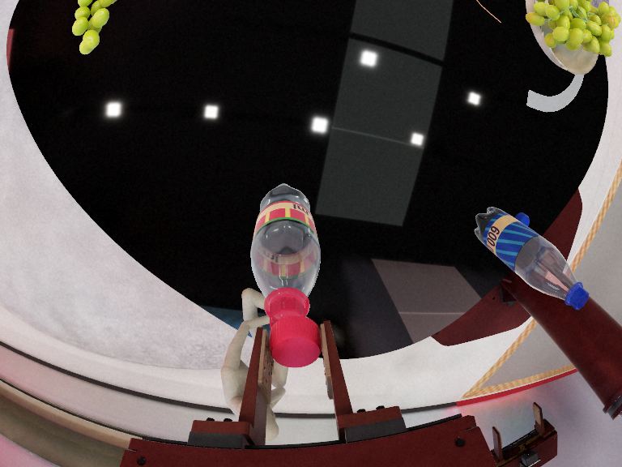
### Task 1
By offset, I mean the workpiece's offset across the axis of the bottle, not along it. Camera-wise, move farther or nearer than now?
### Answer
Farther

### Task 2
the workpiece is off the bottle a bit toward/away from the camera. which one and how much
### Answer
toward, 3 mm

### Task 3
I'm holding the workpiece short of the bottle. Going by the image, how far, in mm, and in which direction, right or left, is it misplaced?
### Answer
4 mm, right

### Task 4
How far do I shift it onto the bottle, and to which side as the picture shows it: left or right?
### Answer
4 mm to the left

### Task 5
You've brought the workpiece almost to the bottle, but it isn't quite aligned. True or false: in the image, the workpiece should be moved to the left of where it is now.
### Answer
True
